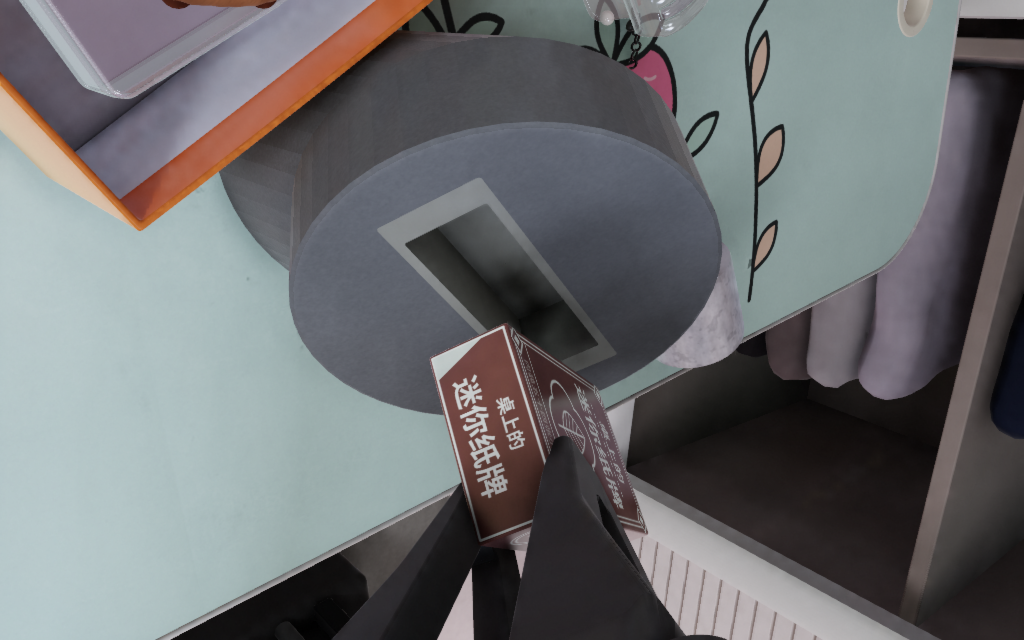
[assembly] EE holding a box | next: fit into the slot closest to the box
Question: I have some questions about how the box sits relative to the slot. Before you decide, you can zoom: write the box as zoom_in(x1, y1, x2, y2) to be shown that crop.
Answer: zoom_in(190, 80, 690, 580)
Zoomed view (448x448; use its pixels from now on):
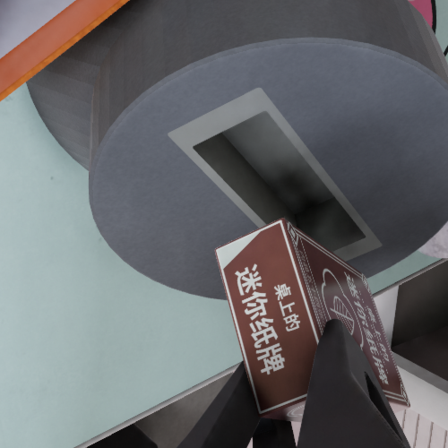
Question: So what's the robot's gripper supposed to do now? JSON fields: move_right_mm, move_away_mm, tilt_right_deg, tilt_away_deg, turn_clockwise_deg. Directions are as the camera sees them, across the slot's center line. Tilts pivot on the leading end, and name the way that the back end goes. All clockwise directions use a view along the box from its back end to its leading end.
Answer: {"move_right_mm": 0.3, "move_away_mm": -3.2, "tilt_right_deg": -7, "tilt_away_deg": -14, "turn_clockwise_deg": -1}
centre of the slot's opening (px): [287, 196]
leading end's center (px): [298, 263]
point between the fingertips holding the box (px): [303, 354]
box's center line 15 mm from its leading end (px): [314, 314]
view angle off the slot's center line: 50°
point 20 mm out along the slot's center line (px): [297, 252]
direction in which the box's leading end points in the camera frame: [-0.27, -0.87, 0.41]
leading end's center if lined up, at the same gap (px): [298, 255]
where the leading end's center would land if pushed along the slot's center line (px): [287, 203]
